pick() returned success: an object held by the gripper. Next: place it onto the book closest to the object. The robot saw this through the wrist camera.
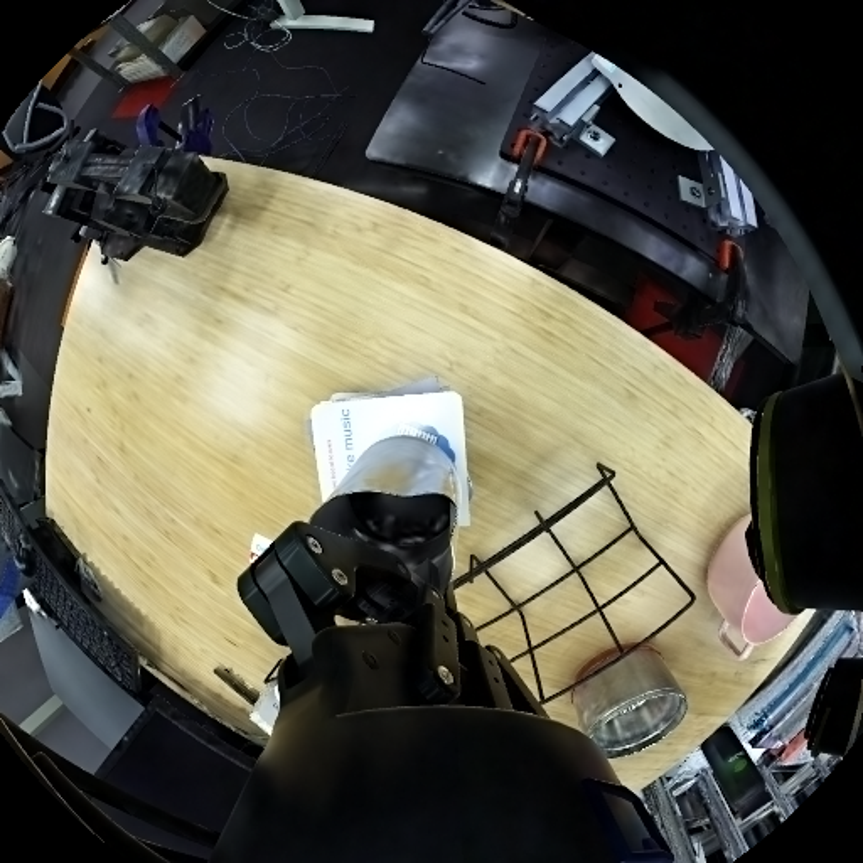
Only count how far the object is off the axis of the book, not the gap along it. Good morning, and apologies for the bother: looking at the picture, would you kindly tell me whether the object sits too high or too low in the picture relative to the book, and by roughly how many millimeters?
Too low, by 16.3 mm
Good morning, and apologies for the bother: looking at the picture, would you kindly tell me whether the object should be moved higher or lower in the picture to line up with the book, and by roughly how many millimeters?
Higher, by 16.3 mm
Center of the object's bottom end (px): x=403, y=492
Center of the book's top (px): x=388, y=466
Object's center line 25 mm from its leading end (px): x=397, y=506
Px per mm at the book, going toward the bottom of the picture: 1.5
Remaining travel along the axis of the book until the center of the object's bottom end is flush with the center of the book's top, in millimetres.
Can't tell exactly from this far: roughly 0 to 10 mm. A closer look would settle it.
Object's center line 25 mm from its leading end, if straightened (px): x=396, y=505
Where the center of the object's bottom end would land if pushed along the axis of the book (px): x=404, y=491
